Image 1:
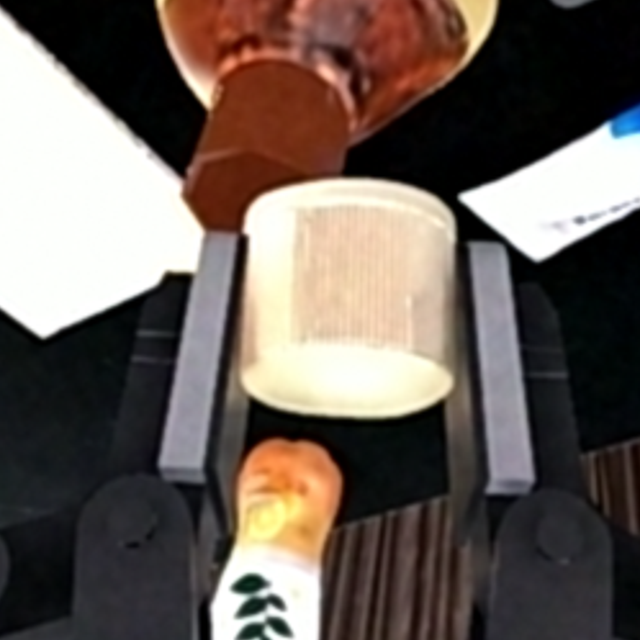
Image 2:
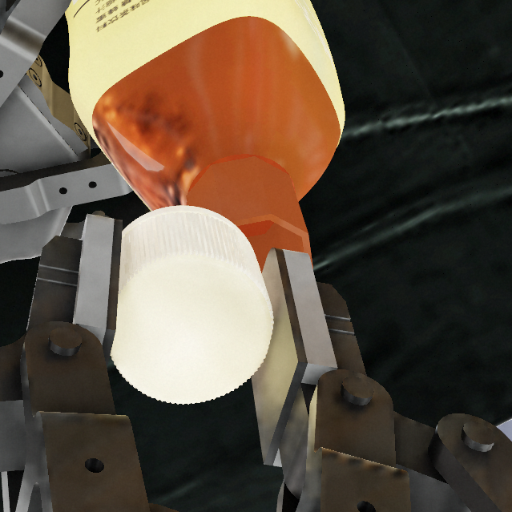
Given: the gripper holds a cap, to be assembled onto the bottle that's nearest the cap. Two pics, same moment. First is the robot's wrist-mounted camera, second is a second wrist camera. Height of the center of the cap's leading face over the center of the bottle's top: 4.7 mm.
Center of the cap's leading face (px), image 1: (350,226)
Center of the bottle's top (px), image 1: (255,204)
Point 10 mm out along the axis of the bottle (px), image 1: (242,250)
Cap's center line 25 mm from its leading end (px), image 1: (345,385)
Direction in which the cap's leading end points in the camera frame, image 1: [0.03, -0.89, 0.45]
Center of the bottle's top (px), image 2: (255,263)
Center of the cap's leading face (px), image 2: (182,277)
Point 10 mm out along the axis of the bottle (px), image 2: (264,294)
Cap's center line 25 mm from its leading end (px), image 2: (191,332)
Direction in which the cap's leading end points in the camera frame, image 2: [-0.04, -0.27, 0.96]
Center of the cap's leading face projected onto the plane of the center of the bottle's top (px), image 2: (179,262)
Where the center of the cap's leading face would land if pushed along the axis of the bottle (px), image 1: (354,204)
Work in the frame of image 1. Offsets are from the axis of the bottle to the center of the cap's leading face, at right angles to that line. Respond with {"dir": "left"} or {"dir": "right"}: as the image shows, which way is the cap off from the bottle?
{"dir": "right"}
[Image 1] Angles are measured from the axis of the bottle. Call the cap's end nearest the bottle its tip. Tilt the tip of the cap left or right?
Right
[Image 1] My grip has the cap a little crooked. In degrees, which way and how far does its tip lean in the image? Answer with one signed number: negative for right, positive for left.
8°
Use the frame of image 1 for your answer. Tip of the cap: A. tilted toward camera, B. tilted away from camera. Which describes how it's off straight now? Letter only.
A
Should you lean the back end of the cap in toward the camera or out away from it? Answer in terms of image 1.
toward
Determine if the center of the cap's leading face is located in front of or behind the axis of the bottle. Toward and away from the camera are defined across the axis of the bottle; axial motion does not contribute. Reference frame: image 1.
In front
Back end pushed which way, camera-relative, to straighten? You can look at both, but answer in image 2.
Away from the camera.
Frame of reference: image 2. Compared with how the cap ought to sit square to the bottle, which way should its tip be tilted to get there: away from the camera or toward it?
Toward it
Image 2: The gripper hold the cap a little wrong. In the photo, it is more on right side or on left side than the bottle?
Left side
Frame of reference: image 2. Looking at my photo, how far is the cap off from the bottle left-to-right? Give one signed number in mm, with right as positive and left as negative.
-15.1 mm
